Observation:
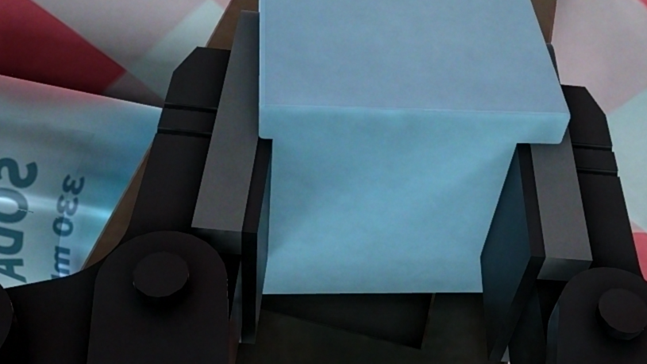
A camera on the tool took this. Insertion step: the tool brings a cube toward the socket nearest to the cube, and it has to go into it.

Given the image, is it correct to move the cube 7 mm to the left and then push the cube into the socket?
Not yet. Tilt the cube's tail end 2° nearer to the camera, pivoting on its leading end. Roll it 18° clockwise, as seen from its tail end. Then make that move, and guide it straight in.
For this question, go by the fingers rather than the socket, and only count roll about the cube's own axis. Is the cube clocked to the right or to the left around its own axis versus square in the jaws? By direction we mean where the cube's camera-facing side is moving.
Right
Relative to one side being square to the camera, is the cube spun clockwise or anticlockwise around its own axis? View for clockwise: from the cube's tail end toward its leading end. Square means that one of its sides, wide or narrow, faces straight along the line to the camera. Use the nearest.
Anticlockwise
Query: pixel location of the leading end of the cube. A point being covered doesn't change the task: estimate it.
(372, 196)
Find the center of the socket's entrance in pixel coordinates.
(323, 204)
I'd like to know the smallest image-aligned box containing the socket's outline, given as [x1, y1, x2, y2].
[147, 87, 467, 350]
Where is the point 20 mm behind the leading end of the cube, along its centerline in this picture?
(388, 99)
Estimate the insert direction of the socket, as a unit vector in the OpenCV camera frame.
[-0.13, 0.67, 0.73]
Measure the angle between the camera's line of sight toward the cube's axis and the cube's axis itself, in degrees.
41
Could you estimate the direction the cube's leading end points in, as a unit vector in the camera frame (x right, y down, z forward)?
[-0.14, 0.70, 0.70]
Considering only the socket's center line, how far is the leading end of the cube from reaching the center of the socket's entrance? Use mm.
2 mm
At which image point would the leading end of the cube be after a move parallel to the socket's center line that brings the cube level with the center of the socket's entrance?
(370, 203)
